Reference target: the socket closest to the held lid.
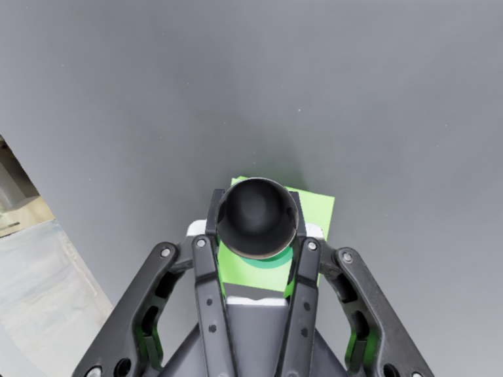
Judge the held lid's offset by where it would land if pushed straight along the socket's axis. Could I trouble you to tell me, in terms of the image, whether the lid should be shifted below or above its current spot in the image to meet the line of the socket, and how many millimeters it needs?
Below, 27.4 mm
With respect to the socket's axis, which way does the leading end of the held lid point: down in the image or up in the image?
up
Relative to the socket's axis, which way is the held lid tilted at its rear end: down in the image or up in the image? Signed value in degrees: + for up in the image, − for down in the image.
-3
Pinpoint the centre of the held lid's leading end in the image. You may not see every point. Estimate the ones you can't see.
(253, 204)
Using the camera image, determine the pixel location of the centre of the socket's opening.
(266, 232)
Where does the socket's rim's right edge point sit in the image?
(295, 232)
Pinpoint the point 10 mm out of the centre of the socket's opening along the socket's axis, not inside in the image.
(268, 235)
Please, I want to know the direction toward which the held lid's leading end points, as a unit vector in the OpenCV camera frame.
[-0.03, -0.07, 1.00]
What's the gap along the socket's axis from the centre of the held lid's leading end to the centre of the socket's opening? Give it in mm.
Hard to tell at this size: probably 0 to 9 mm. A closer look would help.
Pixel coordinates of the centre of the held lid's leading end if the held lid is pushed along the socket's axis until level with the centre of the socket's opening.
(253, 204)
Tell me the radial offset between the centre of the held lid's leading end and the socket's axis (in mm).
30.3 mm
